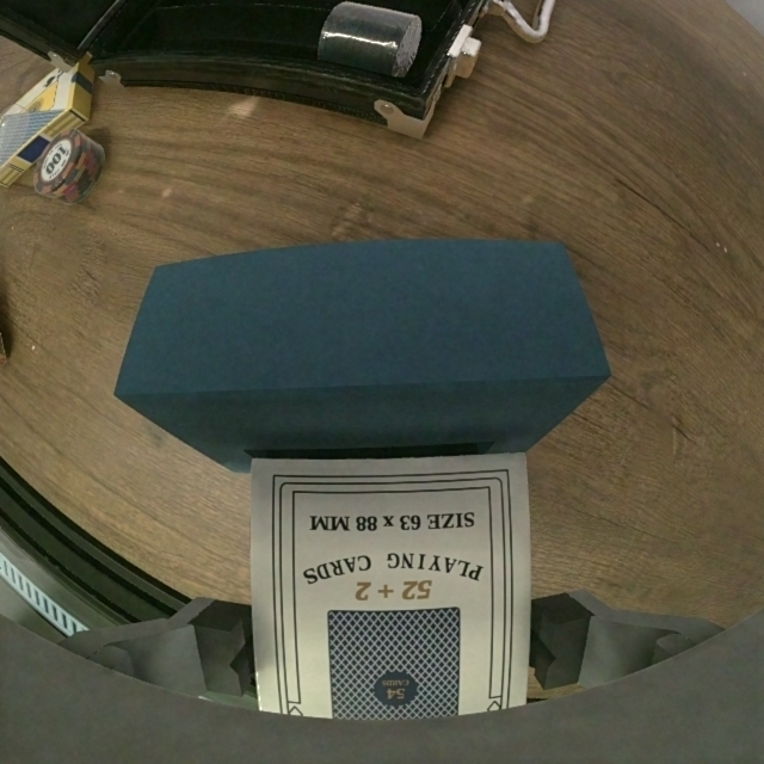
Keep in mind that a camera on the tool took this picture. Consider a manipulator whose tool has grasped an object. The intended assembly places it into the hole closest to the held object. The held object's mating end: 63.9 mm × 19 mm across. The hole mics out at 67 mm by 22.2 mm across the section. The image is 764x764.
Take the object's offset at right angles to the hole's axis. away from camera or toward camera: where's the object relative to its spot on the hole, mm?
toward camera, 12.3 mm
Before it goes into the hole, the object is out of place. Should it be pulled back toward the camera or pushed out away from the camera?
Pushed out
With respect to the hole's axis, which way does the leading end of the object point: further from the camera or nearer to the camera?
nearer
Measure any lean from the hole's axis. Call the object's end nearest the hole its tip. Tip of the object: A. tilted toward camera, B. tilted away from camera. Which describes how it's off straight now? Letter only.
A
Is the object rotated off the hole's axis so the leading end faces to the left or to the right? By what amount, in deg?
right, 1°
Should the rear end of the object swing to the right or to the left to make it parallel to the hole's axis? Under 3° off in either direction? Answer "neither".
neither
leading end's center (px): (388, 462)
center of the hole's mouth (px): (369, 458)
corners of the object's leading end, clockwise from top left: (250, 456), (526, 451), (502, 461), (273, 465)
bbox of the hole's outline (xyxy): [241, 440, 496, 468]
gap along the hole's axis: 4.3 mm
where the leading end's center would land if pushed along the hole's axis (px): (388, 445)
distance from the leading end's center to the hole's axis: 13.3 mm
